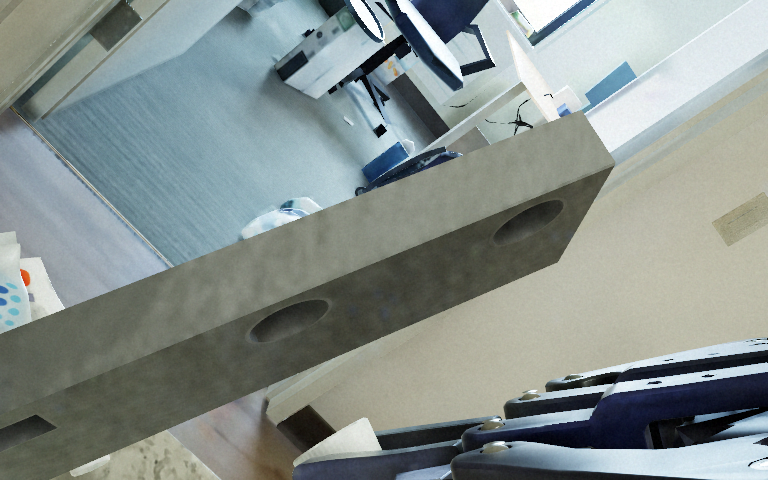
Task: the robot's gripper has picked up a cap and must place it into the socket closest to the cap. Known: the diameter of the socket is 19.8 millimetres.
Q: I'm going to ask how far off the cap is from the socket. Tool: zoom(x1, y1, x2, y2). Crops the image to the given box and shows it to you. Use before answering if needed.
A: zoom(160, 200, 410, 450)
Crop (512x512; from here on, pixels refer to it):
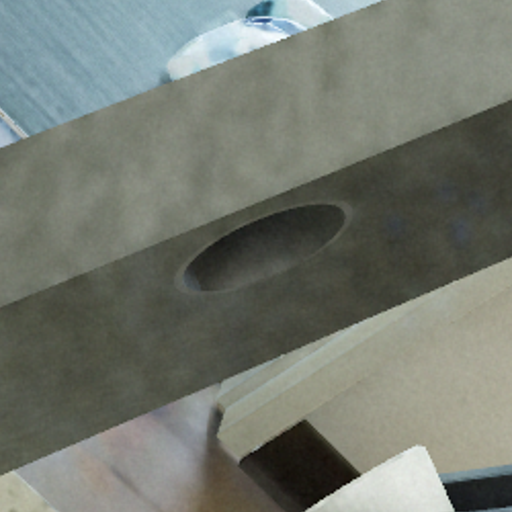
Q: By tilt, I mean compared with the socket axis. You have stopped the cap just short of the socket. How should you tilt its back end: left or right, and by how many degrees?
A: Left, 6.9°
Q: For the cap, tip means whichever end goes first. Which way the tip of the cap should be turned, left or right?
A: It should be turned to the right.
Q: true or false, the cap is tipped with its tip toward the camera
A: true
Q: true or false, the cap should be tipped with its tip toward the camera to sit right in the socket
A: false
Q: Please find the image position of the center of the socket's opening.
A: (265, 248)
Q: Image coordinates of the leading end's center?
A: (347, 489)
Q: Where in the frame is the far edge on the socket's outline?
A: (275, 273)
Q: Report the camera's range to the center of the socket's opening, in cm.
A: 19.1 cm
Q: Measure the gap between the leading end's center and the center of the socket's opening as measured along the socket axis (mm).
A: 28.5
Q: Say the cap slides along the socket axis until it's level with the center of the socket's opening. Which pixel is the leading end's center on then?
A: (250, 260)
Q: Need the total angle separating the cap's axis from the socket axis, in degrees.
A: 10.4
